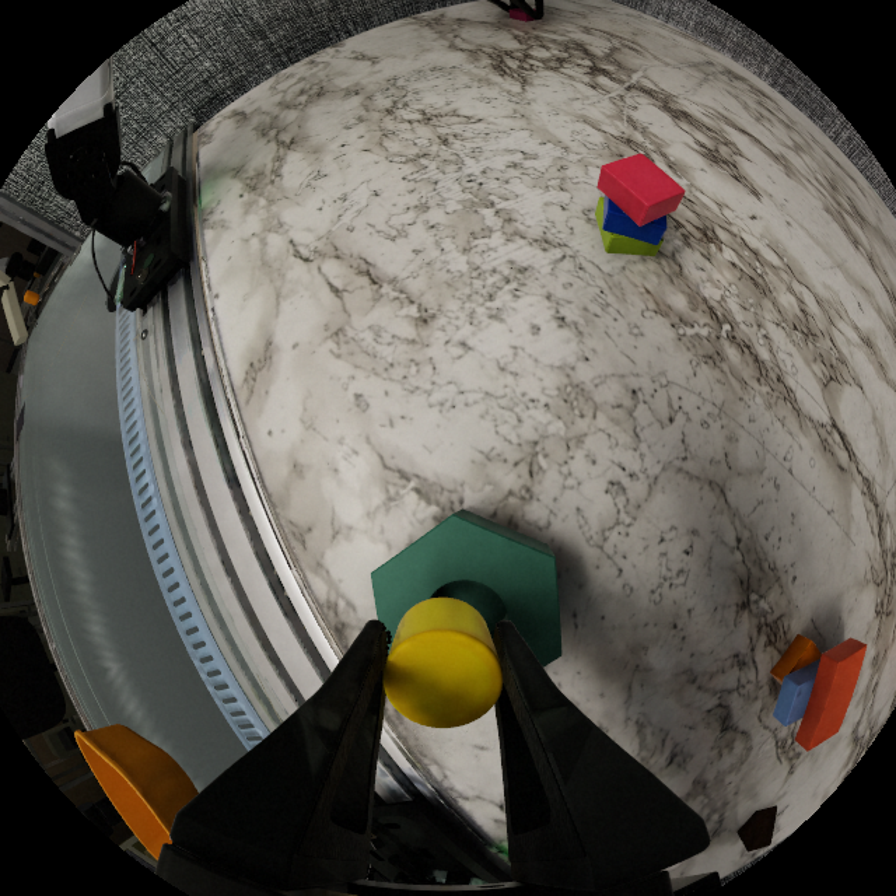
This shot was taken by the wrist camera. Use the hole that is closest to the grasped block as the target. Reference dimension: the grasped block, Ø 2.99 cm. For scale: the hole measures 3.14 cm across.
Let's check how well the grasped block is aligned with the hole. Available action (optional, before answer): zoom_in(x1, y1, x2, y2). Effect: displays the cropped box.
zoom_in(380, 540, 570, 730)
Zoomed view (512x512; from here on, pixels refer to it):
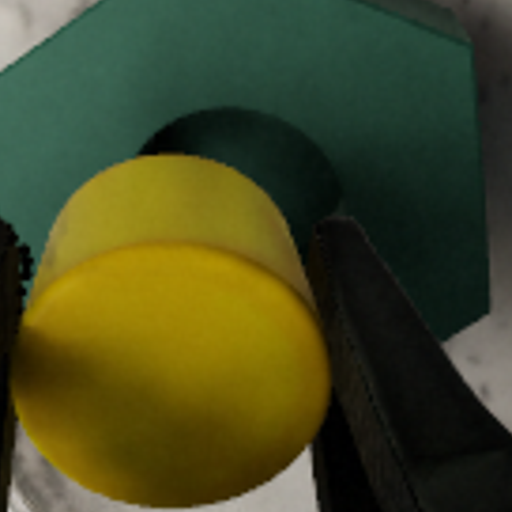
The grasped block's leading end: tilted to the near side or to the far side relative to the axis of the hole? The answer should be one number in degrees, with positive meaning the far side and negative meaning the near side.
5
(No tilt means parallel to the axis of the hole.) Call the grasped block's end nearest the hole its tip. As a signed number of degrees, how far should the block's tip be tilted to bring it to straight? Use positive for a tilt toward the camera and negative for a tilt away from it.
+5°
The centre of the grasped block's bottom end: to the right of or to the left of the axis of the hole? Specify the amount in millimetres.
left, 5 mm
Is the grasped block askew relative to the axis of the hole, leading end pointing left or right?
left
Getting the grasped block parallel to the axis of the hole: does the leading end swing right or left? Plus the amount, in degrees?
right, 9°
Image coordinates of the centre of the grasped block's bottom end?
[170, 266]
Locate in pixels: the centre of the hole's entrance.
[231, 213]
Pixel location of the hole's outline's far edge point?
[194, 303]
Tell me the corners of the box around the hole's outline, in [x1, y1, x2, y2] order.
[121, 108, 343, 310]
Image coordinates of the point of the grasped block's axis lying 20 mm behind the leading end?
[171, 339]
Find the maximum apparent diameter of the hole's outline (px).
224 px
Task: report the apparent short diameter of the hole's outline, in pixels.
201 px
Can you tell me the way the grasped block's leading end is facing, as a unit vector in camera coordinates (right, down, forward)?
[-0.02, 0.14, 0.99]
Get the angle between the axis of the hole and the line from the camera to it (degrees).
23°
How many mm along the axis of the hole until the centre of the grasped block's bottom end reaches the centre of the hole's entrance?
20 mm
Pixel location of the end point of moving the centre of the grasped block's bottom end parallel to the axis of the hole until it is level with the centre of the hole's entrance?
[196, 209]
